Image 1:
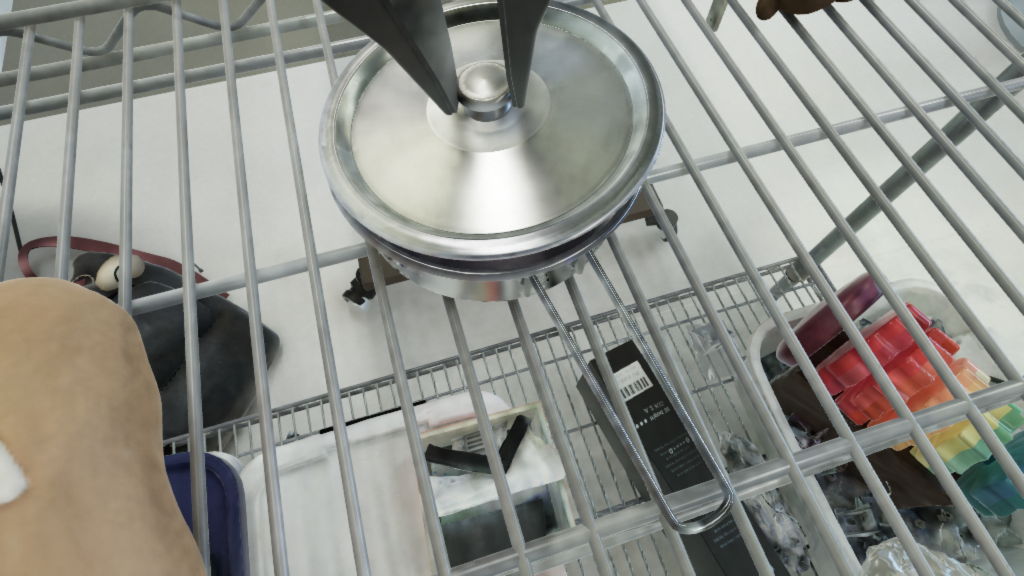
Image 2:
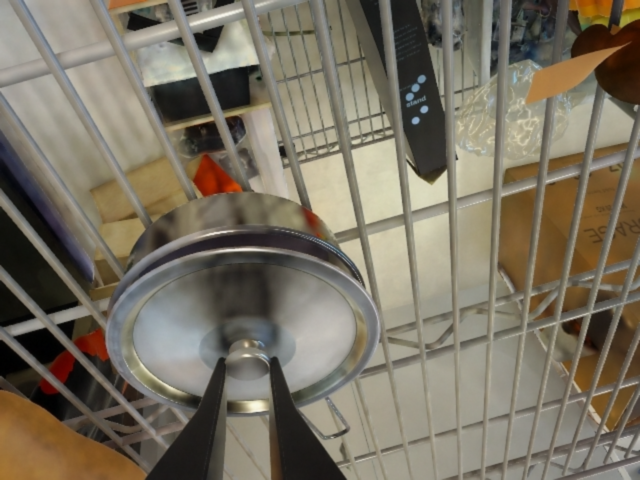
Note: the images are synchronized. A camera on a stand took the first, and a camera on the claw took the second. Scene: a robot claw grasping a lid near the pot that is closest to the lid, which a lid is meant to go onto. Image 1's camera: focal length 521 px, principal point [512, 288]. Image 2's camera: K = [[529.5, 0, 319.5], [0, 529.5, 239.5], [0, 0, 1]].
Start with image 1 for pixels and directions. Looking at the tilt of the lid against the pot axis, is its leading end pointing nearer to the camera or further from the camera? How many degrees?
0 degrees
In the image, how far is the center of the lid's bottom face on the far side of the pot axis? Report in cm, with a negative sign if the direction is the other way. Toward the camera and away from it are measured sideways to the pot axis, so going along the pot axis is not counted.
0.03
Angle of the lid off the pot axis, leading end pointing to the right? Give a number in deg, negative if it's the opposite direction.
5
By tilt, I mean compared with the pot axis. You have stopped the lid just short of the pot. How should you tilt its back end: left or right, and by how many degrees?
Right, 5°
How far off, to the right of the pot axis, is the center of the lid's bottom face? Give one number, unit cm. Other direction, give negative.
0.11
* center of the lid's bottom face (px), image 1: [489, 116]
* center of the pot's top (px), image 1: [487, 134]
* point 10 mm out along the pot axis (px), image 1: [485, 109]
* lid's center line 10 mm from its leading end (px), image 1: [485, 90]
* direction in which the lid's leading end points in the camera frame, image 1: [0.08, 0.44, 0.89]
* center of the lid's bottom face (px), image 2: [247, 339]
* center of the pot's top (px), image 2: [243, 325]
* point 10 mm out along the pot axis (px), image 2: [245, 346]
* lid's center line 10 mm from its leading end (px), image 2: [248, 361]
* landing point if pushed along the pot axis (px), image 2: [246, 324]
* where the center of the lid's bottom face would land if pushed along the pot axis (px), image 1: [490, 133]
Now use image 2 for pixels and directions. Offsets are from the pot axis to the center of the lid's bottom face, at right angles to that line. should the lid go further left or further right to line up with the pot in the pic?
further left
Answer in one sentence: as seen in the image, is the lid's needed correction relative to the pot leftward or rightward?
Its needed correction is leftward.
